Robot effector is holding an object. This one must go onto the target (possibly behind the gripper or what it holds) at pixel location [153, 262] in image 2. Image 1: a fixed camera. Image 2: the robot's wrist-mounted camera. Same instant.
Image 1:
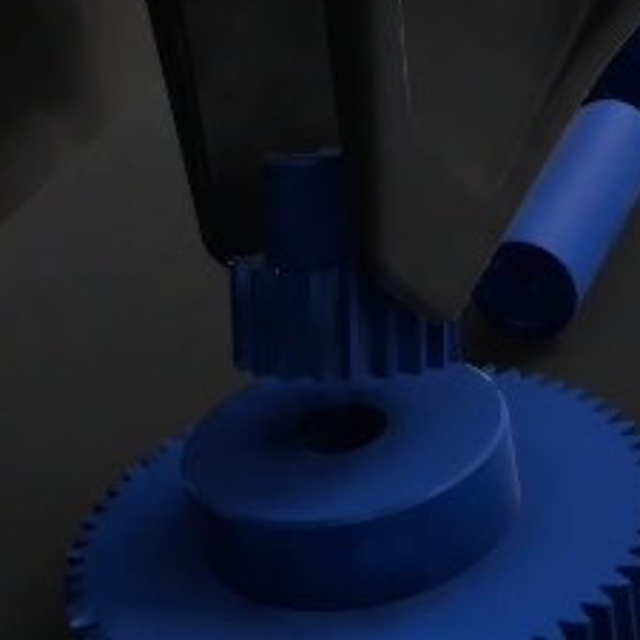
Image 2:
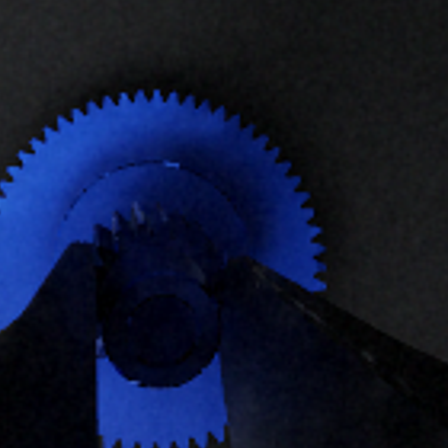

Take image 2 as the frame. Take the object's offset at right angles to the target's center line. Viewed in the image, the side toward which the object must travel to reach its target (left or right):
Right

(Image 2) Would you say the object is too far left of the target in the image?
Yes

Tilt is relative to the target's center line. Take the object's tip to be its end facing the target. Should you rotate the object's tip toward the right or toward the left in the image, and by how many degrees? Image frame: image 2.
Toward the right, 5.1°

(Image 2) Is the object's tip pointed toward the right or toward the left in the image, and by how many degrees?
Toward the left, 5.1°

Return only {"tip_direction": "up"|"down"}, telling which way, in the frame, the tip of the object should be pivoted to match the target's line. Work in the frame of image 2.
{"tip_direction": "down"}

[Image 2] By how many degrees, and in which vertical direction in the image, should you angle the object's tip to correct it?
18.7° down

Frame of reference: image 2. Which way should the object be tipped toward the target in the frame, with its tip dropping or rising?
dropping

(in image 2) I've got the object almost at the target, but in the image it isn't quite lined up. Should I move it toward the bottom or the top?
top

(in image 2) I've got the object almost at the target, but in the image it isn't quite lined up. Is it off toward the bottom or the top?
bottom

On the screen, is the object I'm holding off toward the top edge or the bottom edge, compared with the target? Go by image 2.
bottom
